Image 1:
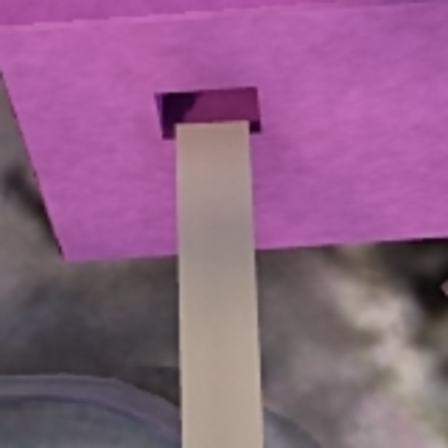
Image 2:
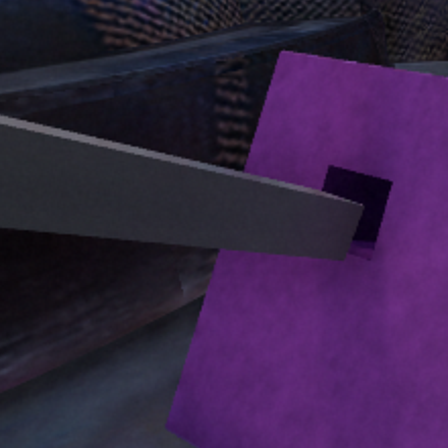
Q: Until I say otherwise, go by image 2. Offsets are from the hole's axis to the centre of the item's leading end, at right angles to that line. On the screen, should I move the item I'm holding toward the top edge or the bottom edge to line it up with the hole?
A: top
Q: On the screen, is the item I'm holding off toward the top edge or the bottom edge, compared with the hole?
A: bottom
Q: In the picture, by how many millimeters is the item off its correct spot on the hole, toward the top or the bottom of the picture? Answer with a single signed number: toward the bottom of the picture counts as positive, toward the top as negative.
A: +1.9 mm
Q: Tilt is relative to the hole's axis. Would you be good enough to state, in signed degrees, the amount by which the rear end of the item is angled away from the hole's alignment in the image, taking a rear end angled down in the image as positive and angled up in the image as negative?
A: -5°
